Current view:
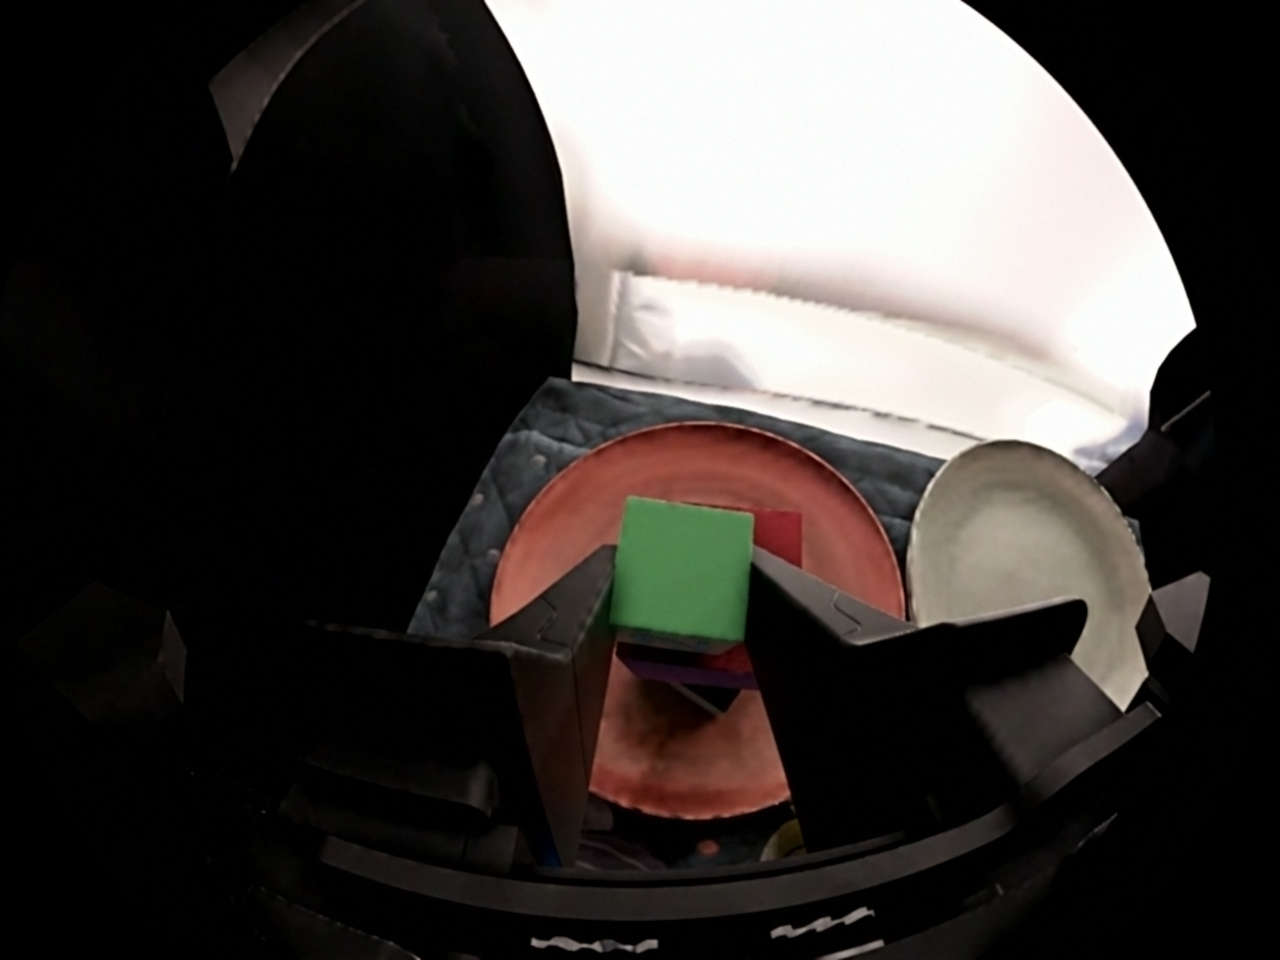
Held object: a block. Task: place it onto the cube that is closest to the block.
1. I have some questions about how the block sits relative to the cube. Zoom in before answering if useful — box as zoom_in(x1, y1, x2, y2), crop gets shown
zoom_in(400, 350, 910, 860)
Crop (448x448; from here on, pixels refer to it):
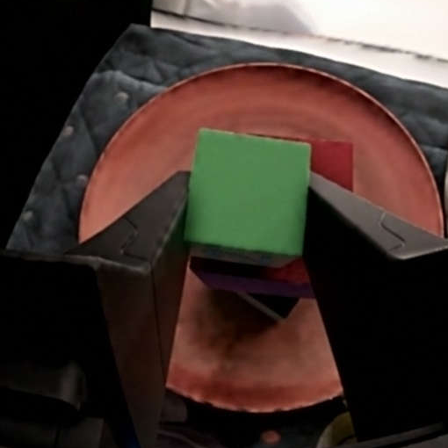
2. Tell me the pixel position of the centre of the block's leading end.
(239, 216)
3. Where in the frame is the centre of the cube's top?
(277, 203)
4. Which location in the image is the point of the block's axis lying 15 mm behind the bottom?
(244, 204)
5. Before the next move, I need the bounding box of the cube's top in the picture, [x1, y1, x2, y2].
[187, 128, 354, 286]
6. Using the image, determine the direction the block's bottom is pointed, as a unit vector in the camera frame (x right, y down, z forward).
[-0.01, 0.46, 0.89]
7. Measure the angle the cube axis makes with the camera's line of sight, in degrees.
19
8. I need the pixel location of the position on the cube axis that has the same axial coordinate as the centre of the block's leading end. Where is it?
(278, 198)
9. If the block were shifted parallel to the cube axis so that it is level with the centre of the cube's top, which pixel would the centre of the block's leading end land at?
(240, 220)
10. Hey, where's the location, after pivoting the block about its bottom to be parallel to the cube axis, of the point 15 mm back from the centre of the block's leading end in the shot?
(237, 200)
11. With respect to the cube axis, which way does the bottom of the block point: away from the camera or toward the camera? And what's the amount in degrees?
4 deg away
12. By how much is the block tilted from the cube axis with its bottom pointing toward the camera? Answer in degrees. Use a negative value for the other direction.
-4
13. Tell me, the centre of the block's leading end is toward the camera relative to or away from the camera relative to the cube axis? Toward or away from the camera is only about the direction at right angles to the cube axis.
Toward
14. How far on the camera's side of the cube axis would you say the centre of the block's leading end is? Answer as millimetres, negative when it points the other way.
6.0
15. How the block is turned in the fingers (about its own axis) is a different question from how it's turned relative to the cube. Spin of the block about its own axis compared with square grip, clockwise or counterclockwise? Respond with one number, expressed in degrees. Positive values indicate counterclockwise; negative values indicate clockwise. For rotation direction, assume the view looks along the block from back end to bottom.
-9
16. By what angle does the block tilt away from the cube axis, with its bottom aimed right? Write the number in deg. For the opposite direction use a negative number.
-7
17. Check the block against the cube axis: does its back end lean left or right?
Right
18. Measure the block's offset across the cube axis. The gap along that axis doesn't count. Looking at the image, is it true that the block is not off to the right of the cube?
Yes
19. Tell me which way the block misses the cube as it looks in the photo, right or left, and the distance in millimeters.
Left, 11.8 millimeters
